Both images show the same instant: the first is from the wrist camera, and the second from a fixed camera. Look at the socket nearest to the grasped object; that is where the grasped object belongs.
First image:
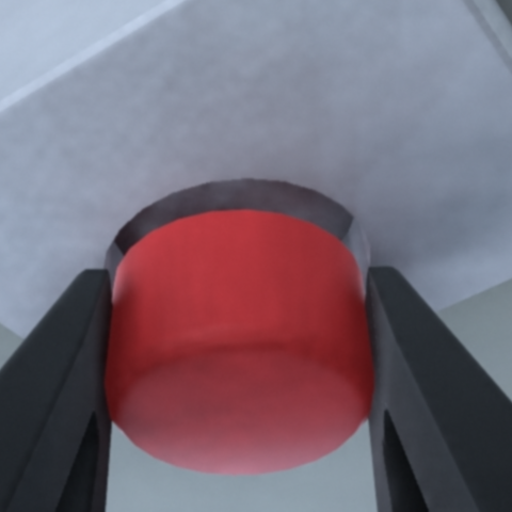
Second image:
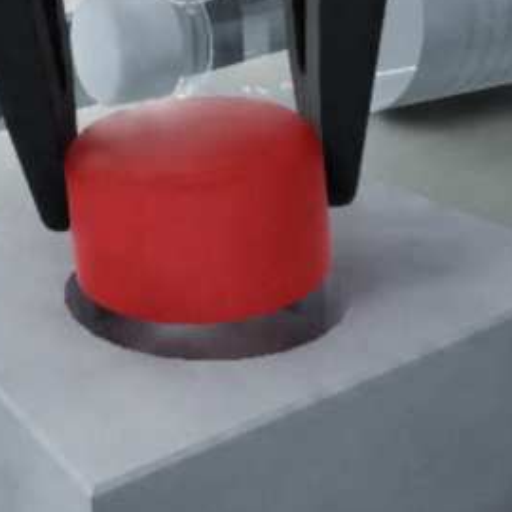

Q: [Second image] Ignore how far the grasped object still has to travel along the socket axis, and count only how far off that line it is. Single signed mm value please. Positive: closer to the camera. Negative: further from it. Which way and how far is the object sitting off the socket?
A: -0.6
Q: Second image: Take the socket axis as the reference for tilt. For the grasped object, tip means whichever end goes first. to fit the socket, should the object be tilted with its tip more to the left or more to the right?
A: left
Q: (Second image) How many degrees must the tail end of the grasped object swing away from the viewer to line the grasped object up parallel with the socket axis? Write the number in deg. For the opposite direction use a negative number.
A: 2
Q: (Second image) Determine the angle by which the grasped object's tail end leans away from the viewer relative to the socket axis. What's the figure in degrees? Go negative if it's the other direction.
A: -2
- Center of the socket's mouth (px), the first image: (237, 271)
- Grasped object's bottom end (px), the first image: (238, 290)
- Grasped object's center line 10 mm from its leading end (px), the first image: (239, 366)
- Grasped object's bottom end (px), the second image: (201, 258)
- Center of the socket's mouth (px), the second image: (204, 286)
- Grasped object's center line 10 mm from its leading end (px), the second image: (193, 179)
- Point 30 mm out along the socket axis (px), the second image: (194, 39)
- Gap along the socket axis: 3.3 mm
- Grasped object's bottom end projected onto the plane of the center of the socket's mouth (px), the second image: (202, 284)
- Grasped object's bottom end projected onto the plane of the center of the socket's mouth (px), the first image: (236, 268)
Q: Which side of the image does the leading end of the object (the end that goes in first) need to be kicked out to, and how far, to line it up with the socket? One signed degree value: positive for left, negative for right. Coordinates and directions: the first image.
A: 4°
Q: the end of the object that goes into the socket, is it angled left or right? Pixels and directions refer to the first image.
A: right
